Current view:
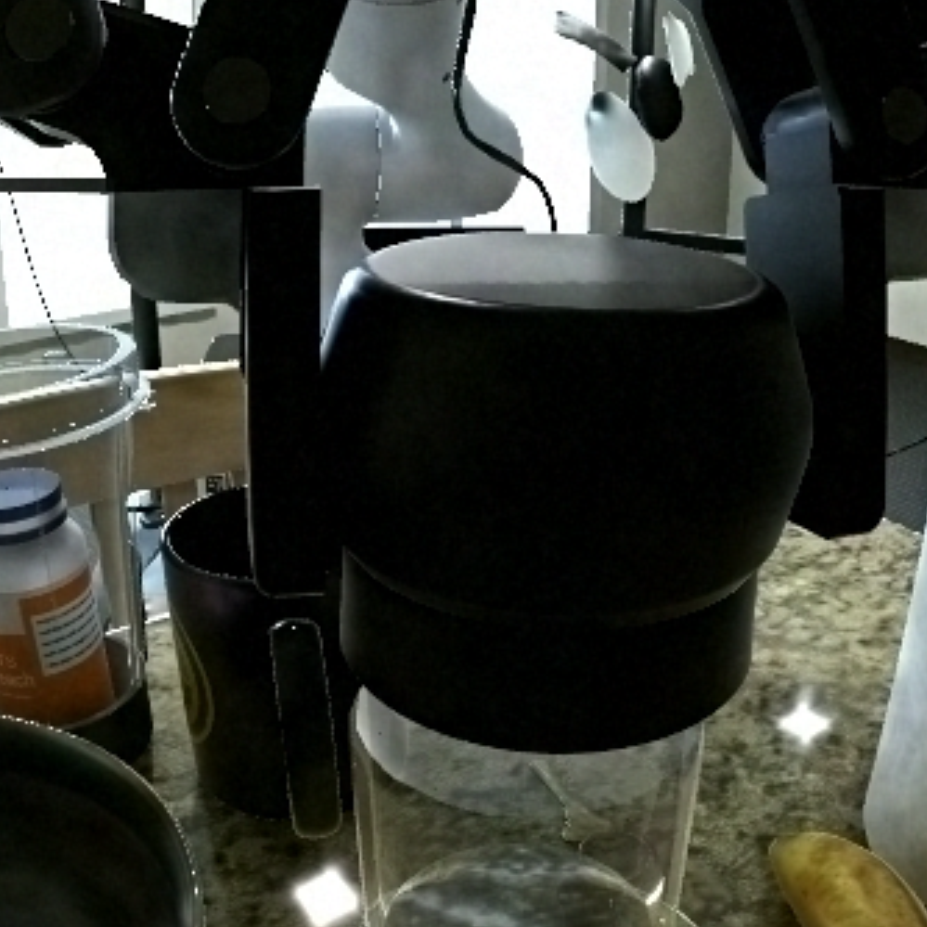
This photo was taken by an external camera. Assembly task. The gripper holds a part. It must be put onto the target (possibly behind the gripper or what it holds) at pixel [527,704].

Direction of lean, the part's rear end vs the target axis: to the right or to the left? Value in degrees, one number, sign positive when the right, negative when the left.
0.8

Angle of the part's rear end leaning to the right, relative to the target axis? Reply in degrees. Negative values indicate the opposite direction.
0.8

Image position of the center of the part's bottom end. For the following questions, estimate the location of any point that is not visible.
(546, 628)

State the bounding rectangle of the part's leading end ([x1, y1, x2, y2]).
[340, 536, 751, 756]

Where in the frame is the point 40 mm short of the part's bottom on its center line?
(565, 285)

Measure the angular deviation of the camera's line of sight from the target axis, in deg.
54.9°

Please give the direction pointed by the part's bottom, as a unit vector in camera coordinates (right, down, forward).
[-0.04, 0.91, 0.40]

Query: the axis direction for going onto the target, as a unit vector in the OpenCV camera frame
[-0.02, 0.92, 0.39]

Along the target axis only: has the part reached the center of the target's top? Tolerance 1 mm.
No

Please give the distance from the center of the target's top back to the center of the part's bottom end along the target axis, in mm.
13 mm

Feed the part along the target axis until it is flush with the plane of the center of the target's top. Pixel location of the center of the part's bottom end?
(543, 715)

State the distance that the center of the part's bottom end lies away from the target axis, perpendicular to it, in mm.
3 mm
